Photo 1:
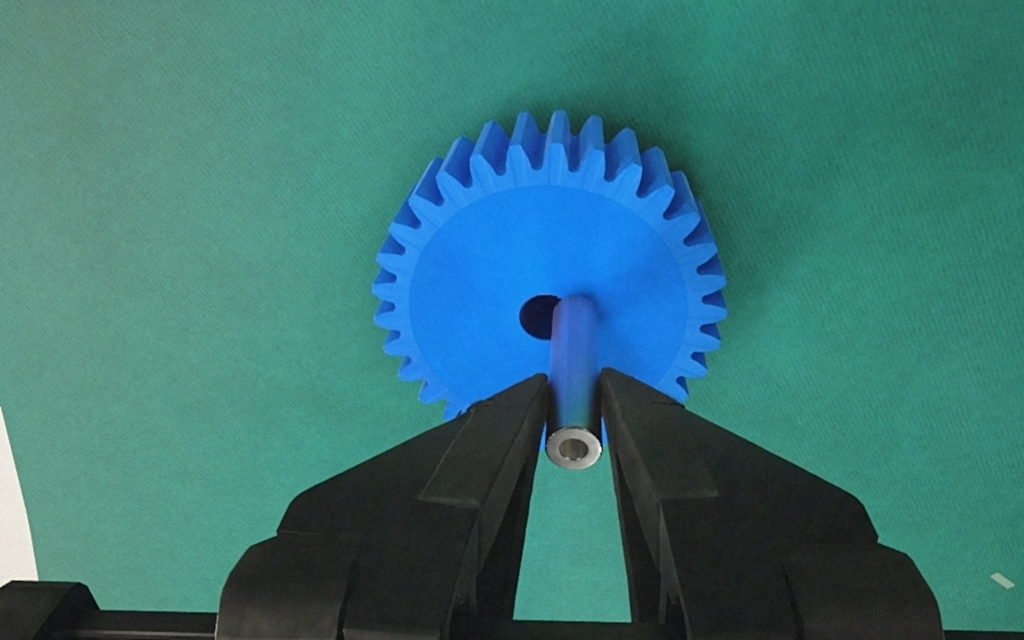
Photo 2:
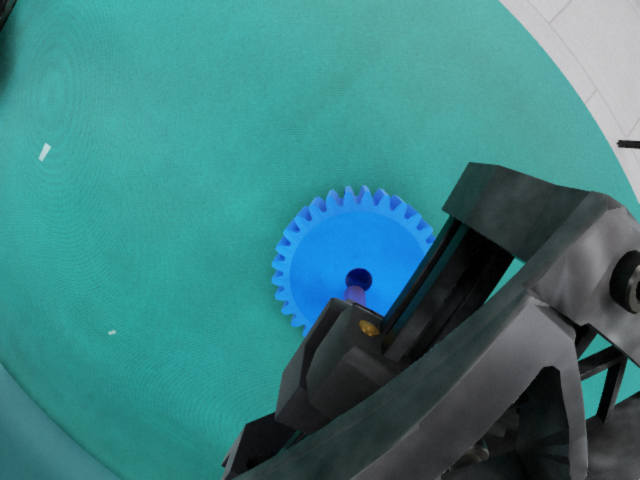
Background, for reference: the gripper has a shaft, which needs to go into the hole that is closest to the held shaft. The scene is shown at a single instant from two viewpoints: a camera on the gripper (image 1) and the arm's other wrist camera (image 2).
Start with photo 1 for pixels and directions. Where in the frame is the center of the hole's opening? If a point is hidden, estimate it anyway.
[545, 317]

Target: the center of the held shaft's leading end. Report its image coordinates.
[575, 314]

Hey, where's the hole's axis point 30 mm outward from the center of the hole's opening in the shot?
[540, 381]

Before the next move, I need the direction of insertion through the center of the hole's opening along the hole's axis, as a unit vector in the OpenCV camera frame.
[0.09, -0.51, 0.85]

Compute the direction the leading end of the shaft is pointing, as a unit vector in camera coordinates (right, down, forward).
[0.08, -0.53, 0.84]

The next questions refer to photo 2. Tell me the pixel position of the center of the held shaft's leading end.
[354, 295]

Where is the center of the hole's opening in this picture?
[358, 280]

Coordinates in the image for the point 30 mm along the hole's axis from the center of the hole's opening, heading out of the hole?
[360, 305]

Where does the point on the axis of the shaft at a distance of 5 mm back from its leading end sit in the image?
[354, 299]

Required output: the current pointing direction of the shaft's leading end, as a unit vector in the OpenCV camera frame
[0.11, -0.25, 0.96]

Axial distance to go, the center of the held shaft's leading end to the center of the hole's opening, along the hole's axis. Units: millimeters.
2 mm

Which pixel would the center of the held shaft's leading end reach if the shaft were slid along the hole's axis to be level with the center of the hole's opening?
[354, 294]

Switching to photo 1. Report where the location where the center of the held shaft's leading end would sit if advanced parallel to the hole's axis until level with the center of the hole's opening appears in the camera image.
[575, 311]

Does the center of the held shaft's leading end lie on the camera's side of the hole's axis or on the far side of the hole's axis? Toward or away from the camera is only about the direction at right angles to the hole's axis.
Camera's side

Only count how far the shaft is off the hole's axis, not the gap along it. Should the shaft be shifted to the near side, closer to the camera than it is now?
No

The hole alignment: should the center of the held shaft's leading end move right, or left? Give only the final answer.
Left

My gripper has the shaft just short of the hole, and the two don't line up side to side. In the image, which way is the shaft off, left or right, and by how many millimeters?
Right, 8 mm

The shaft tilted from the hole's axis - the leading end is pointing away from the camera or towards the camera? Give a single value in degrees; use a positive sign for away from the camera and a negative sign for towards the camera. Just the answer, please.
-1
